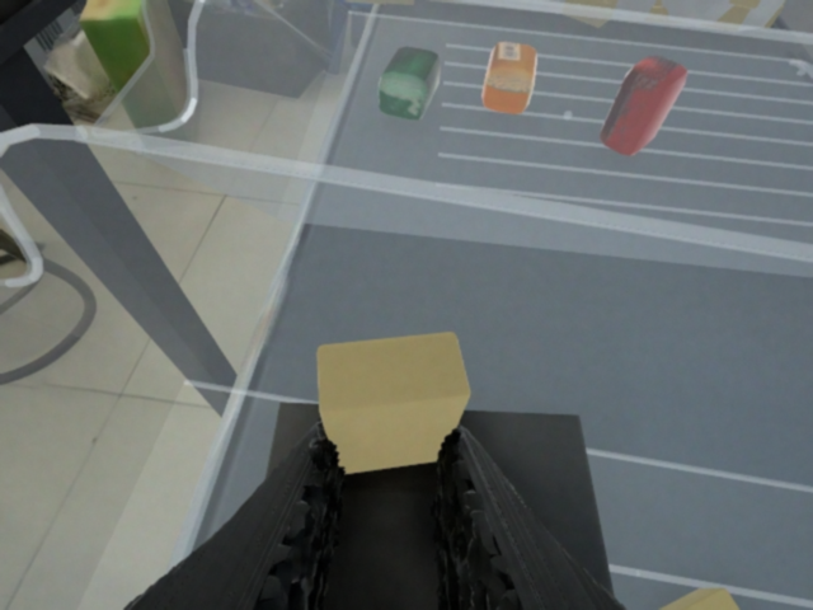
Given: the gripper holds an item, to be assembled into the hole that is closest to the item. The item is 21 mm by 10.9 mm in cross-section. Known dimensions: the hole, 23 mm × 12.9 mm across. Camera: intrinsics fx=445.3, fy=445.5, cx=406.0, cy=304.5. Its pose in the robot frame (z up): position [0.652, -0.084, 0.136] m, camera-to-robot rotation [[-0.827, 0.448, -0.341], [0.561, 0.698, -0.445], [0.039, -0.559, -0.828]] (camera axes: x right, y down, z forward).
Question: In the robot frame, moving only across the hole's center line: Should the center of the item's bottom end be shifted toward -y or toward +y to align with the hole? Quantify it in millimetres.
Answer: +y, 2.0 mm
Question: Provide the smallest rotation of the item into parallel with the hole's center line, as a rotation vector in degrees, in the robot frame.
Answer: [0, 1, 0]
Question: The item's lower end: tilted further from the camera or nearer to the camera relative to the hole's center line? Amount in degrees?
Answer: nearer, 1°
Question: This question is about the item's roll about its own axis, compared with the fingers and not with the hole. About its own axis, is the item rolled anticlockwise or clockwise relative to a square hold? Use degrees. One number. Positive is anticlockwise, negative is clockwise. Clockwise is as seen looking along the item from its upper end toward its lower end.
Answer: 11
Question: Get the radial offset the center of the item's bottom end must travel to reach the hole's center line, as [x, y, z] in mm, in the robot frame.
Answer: [0.4, 2.0, 0.0]
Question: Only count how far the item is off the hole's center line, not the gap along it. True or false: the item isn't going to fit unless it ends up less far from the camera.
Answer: True
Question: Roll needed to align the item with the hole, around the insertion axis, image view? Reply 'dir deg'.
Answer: cw 10
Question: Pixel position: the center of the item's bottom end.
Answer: (387, 441)
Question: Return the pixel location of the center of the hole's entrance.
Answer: (391, 457)
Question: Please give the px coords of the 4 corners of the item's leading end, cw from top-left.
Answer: (333, 421), (434, 409), (444, 461), (336, 476)
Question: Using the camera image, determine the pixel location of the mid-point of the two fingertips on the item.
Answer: (390, 444)
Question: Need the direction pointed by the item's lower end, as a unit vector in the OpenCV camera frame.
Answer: [-0.05, 0.57, 0.82]
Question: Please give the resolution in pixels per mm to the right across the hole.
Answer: 4.9
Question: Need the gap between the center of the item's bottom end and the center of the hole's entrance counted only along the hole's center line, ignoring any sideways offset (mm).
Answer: 4.6 mm
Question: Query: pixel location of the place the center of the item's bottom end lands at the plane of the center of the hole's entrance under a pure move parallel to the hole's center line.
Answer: (387, 448)
